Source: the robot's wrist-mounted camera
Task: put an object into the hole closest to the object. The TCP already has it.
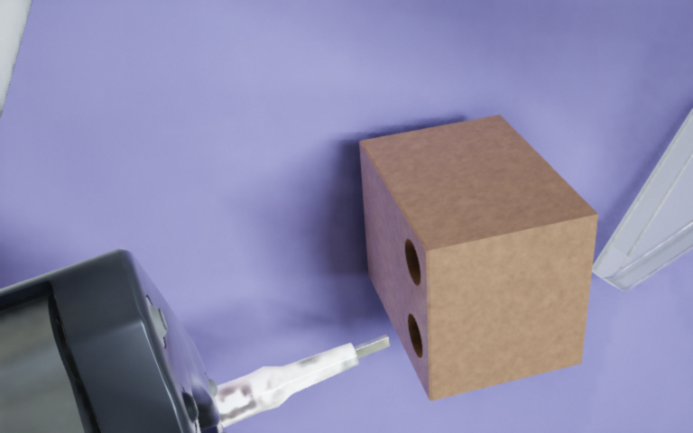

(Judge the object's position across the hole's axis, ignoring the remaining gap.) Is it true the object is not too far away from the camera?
No

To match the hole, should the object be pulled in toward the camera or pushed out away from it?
Pulled in

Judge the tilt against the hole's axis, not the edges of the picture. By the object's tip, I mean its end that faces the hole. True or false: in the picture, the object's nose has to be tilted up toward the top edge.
False
